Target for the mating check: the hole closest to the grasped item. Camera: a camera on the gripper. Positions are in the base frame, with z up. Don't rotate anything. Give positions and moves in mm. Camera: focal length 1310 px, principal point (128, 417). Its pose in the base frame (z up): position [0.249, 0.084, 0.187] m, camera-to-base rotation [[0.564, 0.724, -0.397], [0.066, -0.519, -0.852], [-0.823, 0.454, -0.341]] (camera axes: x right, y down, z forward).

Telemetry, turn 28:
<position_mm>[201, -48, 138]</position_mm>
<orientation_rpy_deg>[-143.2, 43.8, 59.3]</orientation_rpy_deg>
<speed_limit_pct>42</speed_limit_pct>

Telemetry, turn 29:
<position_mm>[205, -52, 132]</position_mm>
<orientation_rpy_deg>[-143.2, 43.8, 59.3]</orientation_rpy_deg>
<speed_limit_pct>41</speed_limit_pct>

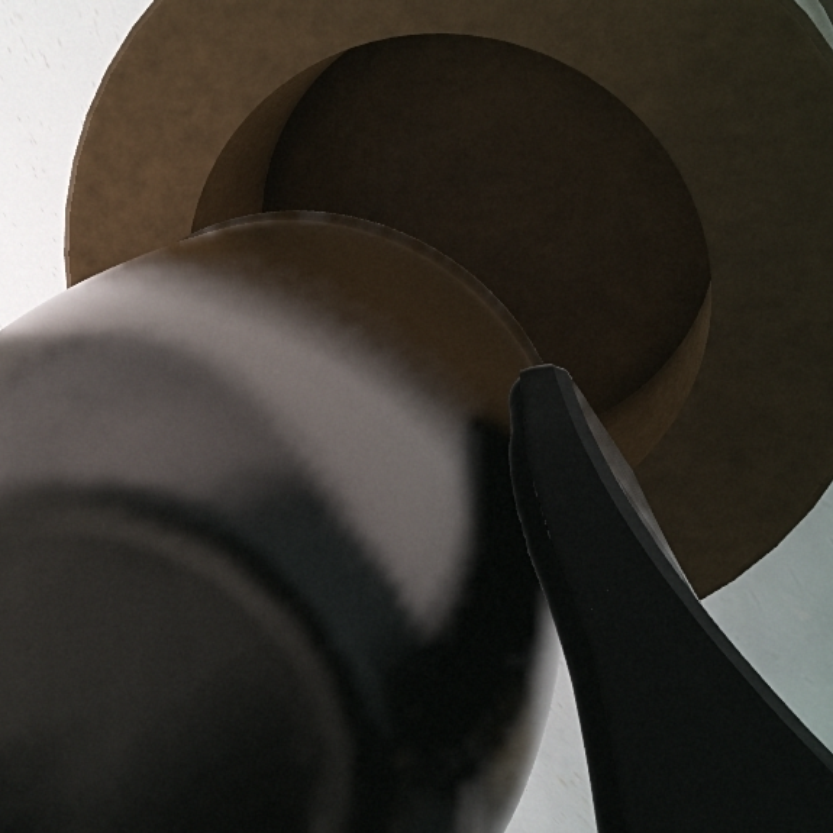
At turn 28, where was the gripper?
[201, -48, 138]

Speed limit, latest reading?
41%

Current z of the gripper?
132

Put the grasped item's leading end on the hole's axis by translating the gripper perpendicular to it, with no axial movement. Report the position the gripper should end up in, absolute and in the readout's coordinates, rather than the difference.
[205, -35, 121]
